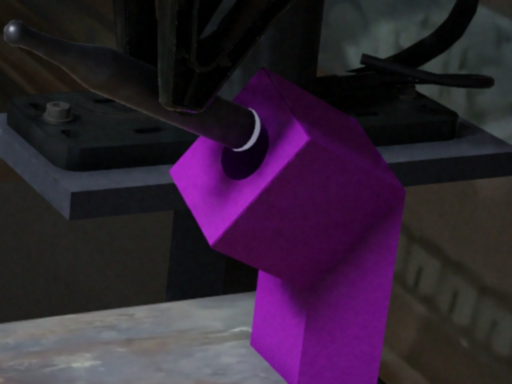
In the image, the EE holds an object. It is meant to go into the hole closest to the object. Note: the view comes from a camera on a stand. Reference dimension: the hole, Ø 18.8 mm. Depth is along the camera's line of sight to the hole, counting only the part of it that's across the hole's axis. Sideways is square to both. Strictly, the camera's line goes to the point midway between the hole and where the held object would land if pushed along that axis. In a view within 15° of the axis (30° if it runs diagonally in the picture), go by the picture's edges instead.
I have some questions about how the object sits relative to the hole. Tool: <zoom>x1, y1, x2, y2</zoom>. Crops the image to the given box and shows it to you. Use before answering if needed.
<zoom>70, 0, 300, 230</zoom>
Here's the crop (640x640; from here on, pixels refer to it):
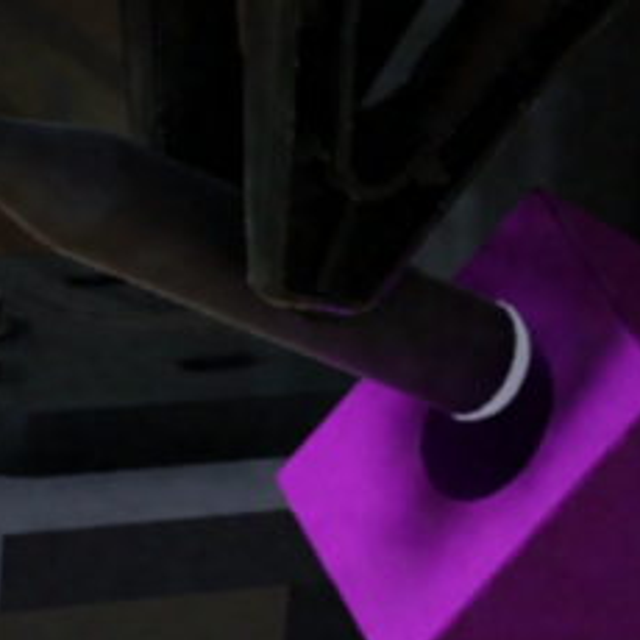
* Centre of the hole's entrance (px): (486, 417)
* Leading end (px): (497, 367)
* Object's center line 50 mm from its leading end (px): (140, 216)
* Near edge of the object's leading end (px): (530, 385)
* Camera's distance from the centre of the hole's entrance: 49.3 cm
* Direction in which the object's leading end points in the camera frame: [0.70, 0.28, 0.66]
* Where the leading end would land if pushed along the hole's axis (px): (505, 372)

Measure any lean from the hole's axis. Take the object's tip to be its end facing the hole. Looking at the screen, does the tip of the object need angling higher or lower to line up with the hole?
Lower

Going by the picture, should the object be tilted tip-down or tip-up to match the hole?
tip-down

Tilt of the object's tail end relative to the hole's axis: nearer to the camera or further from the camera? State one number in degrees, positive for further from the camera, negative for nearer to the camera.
1
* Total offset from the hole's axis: 5.3 mm
